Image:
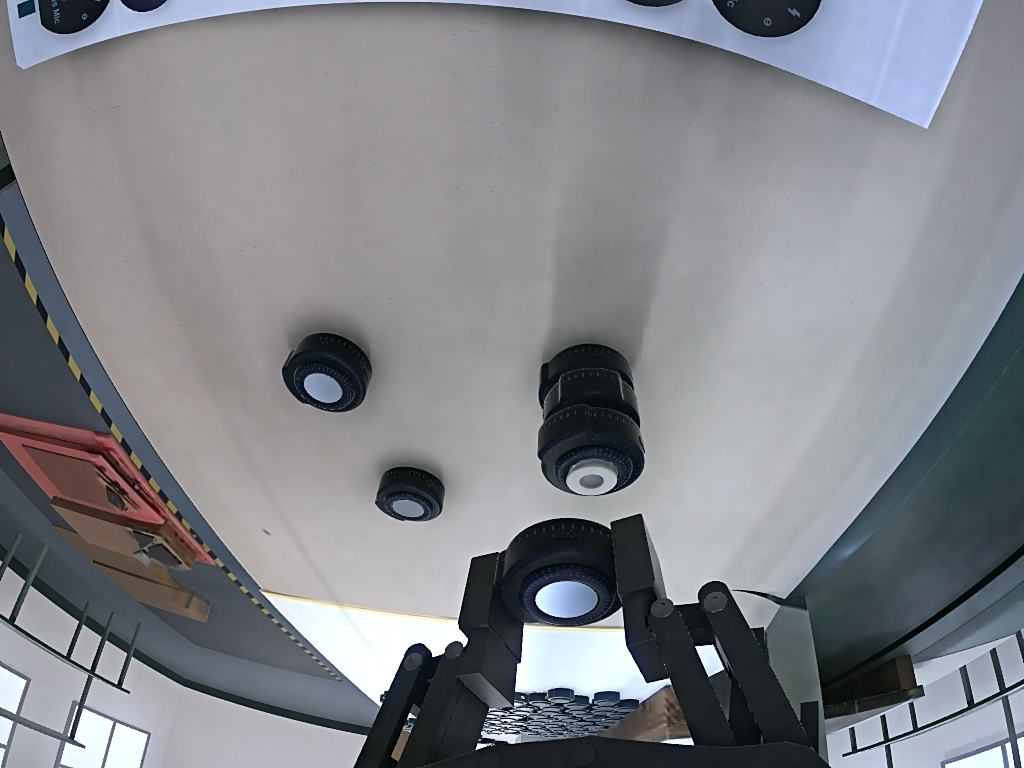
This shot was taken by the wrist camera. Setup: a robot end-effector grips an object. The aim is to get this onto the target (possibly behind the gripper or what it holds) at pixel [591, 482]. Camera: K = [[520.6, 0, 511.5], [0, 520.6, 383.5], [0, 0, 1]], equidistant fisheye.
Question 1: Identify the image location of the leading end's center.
x=563, y=561
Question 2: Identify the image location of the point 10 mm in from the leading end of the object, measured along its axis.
x=562, y=593
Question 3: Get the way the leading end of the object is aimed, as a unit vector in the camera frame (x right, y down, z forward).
[0.08, -0.49, 0.87]
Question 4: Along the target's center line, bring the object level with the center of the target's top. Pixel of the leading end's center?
x=564, y=470
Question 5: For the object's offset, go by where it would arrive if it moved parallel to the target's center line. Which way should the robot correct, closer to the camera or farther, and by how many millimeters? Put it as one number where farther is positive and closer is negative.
+6 mm
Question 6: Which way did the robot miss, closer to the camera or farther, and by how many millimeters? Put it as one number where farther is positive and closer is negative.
-6 mm
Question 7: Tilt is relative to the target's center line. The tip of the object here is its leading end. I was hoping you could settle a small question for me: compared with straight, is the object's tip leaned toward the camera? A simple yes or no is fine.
No
